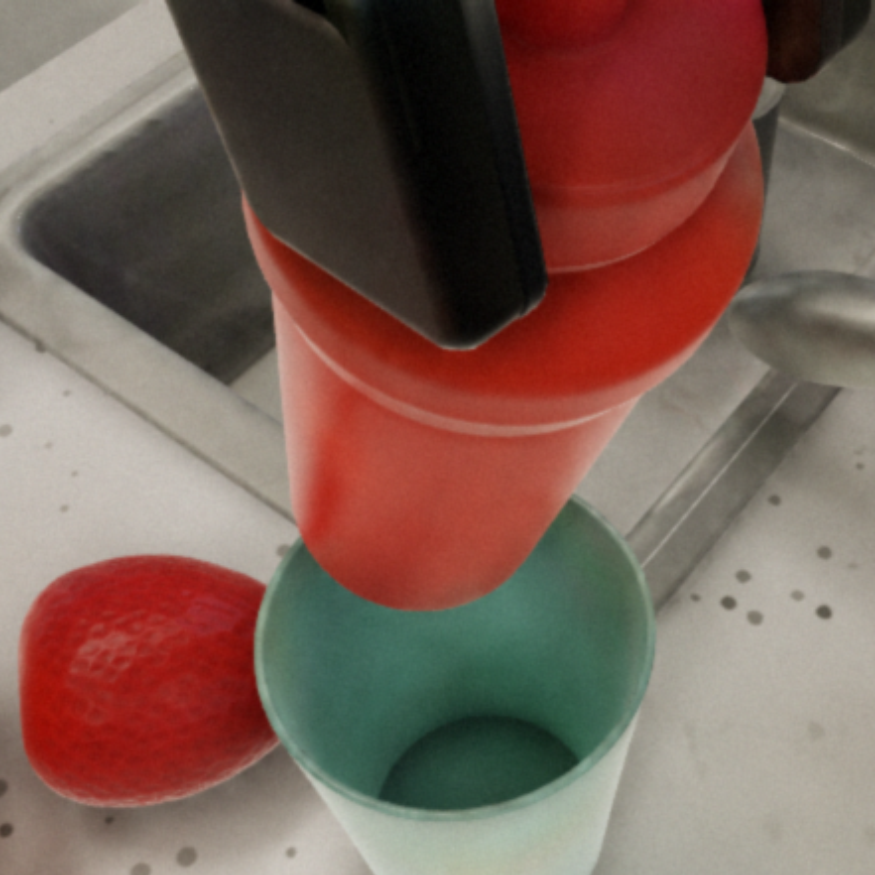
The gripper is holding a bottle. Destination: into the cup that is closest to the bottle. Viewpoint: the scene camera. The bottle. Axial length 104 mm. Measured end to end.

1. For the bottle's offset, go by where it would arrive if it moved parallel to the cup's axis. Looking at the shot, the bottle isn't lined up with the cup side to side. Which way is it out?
Left

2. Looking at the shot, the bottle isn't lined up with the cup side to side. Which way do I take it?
Right

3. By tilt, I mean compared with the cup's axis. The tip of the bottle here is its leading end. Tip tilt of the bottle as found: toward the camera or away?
As found, the tip is tilted 17° away from the camera.

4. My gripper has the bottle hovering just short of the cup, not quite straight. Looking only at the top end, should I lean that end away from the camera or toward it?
Away from the camera.

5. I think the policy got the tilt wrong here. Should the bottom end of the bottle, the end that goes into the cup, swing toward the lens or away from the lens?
toward

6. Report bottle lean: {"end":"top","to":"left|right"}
{"end":"top","to":"right"}

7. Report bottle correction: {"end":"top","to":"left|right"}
{"end":"top","to":"left"}

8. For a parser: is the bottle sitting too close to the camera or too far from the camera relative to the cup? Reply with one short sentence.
It is too far from the camera.

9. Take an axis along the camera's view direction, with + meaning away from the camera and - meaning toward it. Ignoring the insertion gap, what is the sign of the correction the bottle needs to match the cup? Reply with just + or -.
-
